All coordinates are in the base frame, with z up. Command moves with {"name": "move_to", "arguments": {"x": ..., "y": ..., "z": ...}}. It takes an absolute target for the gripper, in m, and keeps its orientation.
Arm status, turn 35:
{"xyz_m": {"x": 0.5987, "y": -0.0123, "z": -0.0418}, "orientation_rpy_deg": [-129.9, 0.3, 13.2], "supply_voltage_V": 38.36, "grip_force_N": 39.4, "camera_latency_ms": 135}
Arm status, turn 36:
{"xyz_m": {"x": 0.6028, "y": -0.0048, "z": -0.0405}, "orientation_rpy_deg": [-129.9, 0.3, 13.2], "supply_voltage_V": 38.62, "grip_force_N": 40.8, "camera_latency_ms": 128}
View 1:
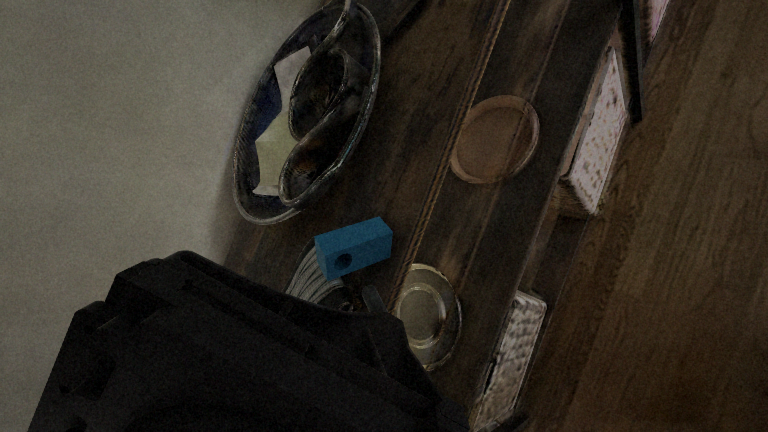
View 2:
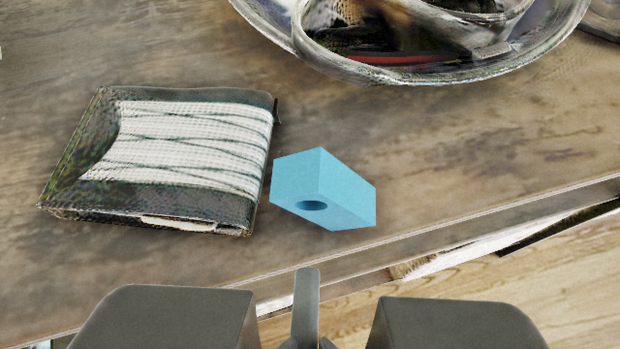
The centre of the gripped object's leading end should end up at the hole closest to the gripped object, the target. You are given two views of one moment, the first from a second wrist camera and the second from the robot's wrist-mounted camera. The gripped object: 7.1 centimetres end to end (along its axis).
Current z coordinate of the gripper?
-0.0405 m
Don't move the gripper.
{"name": "move_to", "arguments": {"x": 0.6028, "y": -0.0048, "z": -0.0405}}
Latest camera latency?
128 ms
